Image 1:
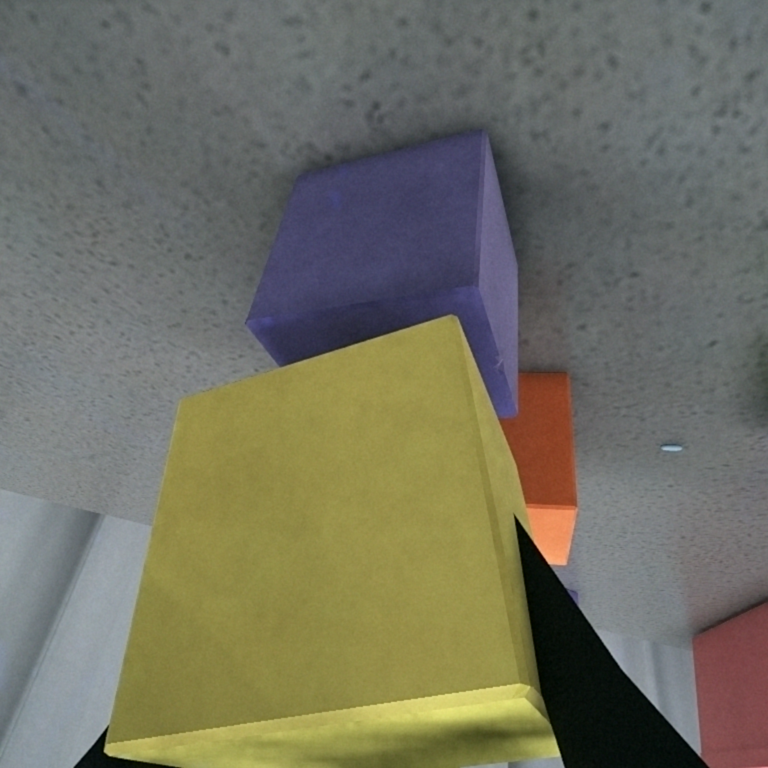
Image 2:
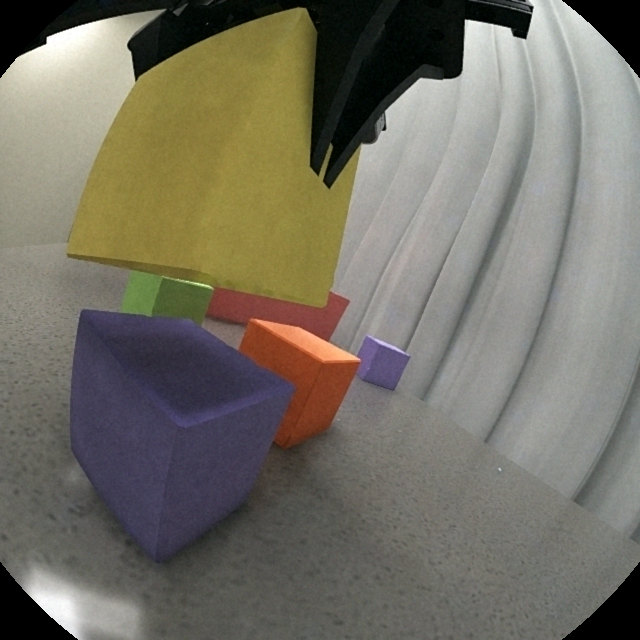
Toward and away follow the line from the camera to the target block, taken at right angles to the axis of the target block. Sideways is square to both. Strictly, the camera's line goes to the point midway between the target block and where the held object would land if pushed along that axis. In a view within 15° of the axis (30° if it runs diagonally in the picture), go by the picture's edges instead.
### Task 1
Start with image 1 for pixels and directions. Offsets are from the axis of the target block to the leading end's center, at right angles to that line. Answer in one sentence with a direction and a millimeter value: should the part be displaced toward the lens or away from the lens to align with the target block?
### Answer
It should be displaced 5.3 mm away from the lens.
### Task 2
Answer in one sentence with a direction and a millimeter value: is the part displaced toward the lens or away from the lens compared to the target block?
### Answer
It is displaced 5.3 mm toward the lens.
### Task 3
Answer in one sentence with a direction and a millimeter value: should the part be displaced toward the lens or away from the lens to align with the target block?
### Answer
It should be displaced 5.3 mm away from the lens.
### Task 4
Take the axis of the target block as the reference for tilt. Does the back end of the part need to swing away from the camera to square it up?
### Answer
Yes
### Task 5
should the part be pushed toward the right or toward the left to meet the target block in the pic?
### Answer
toward the right
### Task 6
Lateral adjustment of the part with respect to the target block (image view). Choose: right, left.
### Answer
Right
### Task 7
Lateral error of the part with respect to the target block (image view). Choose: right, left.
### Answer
Left
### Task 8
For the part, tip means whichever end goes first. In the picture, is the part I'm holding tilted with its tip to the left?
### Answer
Yes
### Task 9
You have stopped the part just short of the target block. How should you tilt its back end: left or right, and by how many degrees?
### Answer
Left, 10°
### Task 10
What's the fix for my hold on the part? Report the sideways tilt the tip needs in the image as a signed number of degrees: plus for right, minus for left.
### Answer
10°
